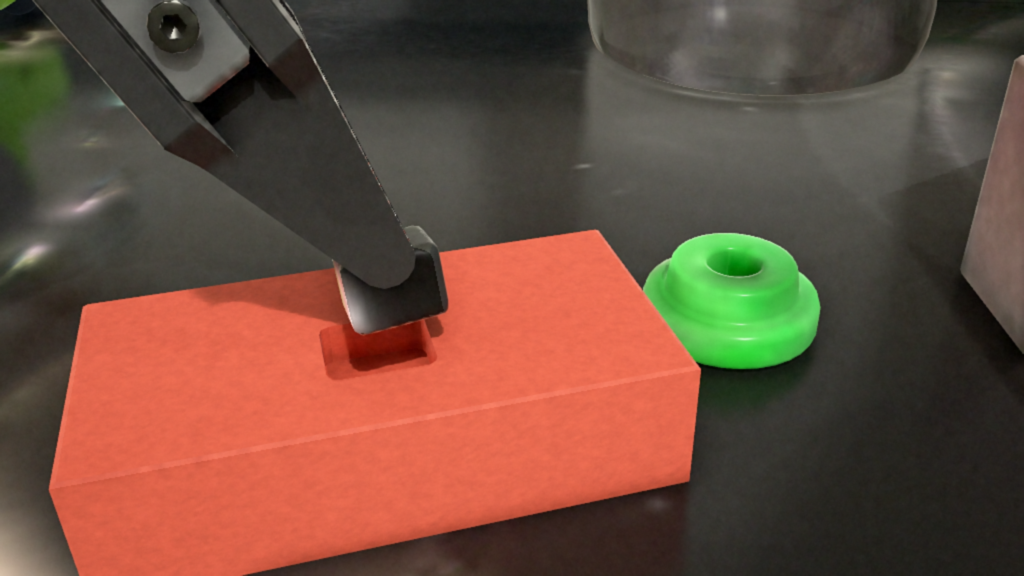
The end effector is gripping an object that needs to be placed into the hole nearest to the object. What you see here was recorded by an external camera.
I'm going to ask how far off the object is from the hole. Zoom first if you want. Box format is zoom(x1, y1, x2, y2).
zoom(330, 190, 640, 500)
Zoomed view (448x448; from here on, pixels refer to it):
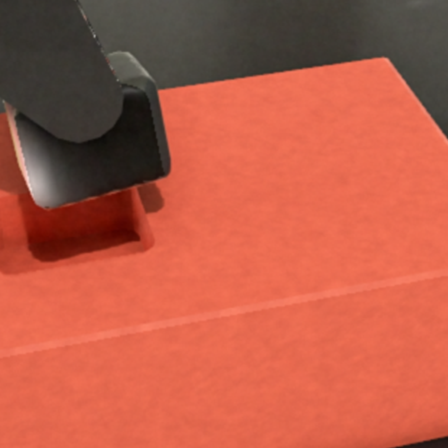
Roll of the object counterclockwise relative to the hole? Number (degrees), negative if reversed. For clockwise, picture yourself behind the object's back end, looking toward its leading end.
3
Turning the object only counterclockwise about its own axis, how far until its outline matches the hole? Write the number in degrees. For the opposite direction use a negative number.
-3
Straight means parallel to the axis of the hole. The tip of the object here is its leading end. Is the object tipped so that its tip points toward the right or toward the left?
Its tip points toward the right.
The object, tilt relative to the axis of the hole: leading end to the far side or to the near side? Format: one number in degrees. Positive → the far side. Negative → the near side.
-11
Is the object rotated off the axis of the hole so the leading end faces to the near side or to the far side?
near side
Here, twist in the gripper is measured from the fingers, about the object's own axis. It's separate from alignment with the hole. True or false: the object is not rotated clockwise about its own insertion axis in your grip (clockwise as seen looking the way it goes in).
True
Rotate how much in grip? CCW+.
-5°
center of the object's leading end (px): (97, 178)
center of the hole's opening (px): (68, 224)
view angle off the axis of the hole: 55°
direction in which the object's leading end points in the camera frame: [0.16, 0.92, 0.37]
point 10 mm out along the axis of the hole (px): (59, 141)
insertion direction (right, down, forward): [0.02, 0.85, 0.53]
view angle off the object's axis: 68°
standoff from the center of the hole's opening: 5.3 mm
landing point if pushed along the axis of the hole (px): (101, 222)
